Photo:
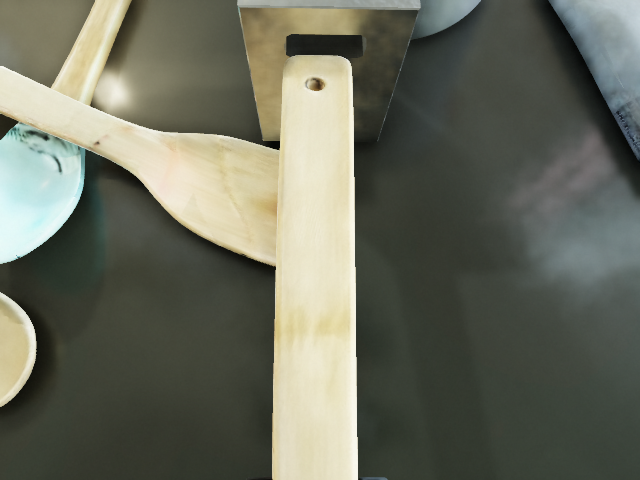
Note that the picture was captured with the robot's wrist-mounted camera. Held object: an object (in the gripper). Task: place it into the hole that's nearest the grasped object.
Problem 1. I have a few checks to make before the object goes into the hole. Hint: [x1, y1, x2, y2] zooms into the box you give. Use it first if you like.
[170, 10, 500, 340]
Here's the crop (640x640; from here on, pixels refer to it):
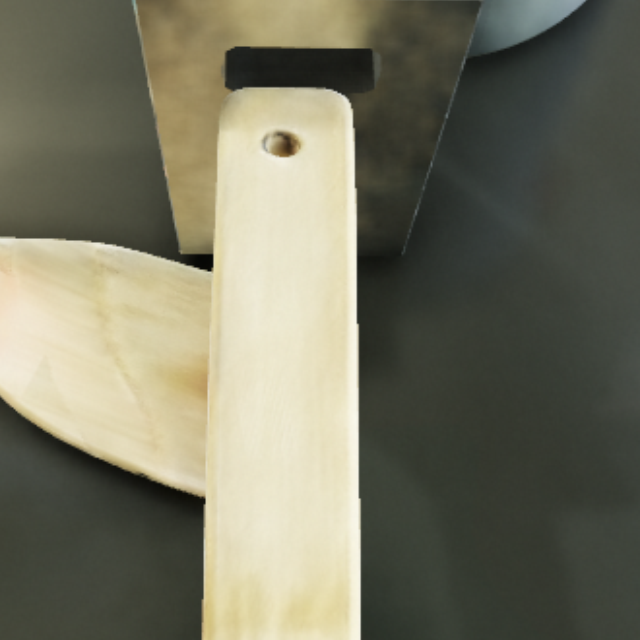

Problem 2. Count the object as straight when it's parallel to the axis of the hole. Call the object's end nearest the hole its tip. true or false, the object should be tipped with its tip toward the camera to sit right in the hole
true

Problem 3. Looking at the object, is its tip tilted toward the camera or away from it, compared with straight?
away

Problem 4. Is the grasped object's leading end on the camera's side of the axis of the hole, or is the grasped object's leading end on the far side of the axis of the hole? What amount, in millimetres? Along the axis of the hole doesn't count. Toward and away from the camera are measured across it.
Far side, 5 mm

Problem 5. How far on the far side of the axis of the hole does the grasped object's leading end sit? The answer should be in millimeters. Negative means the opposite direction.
5
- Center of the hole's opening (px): [301, 71]
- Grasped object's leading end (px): [286, 98]
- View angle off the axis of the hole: 51°
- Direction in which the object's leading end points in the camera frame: [0.00, -0.89, 0.45]
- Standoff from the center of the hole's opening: 2 mm
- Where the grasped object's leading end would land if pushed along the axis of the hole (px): [286, 88]
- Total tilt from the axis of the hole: 11°
